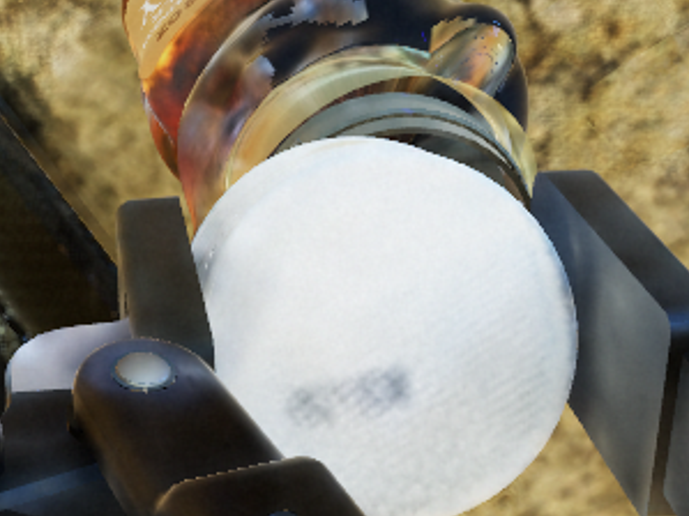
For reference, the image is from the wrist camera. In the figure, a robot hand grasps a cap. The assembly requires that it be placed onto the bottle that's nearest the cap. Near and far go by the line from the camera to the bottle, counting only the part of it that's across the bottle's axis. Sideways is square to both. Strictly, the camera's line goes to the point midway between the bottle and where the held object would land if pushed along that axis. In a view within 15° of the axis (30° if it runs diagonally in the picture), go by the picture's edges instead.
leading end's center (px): (353, 312)
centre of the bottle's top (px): (402, 253)
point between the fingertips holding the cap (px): (353, 251)
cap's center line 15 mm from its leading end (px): (380, 334)
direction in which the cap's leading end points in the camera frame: [0.00, -0.02, 1.00]
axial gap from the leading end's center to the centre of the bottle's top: 10.0 mm
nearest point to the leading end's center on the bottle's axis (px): (421, 290)
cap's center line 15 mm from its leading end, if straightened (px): (379, 377)
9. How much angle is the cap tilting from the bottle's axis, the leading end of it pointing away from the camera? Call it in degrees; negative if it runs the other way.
17
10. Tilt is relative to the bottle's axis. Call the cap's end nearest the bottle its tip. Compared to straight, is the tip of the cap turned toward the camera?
No
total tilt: 19°
